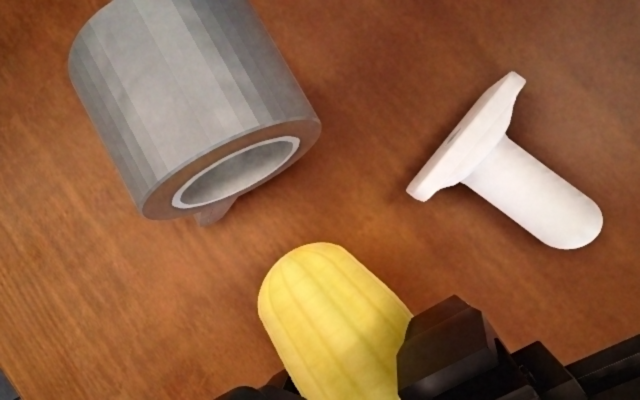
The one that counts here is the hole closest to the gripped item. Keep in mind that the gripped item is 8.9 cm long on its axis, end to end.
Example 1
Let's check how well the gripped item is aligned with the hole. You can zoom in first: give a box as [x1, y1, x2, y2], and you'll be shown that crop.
[100, 10, 490, 400]
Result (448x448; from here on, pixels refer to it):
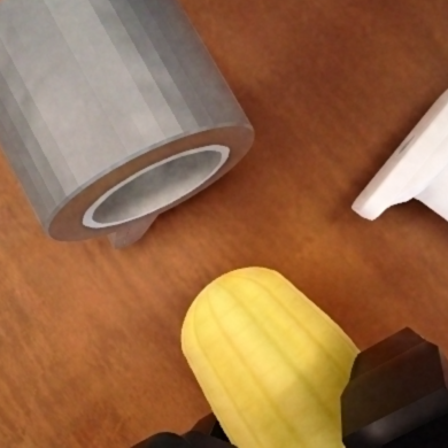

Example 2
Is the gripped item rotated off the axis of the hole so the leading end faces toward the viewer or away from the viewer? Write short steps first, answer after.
Leading end at (212, 281)
30 mm back along its center line: (288, 385)
If it were straight, that would be at (274, 394)
The difference has a component of 2.4 px toward the viewer
At about 1.57 px/mm, that's 2.4 / 1.57 = 1.5 mm
Its tail end leans asin(1.5 / 30) = 3° that way, so its leading end points away from the viewer
Answer: away

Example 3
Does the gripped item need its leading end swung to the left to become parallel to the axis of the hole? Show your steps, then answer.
Leading end at (212, 281)
30 mm back along its center line: (288, 385)
If it were straight, that would be at (274, 394)
The difference has a component of 16.5 px to the right
At about 4.34 px/mm, that's 16.5 / 4.34 = 3.8 mm
Its tail end leans asin(3.8 / 30) = 7° that way, so its leading end points to the left
Answer: no

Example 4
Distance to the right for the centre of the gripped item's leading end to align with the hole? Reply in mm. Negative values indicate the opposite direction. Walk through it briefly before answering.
Leading end at (212, 281), hole at (161, 188)
Gap along the axis ≈ 26.2 mm
Pushed straight in, it lands at (160, 188)
Its miss has a component of 0.0 px to the left
Scale that way ≈ 4.12 px/mm
Offset = 0.0 / 4.12 = 0.0 mm
Answer: 0.0
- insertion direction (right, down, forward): [-0.49, -0.87, 0.07]
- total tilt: 8°
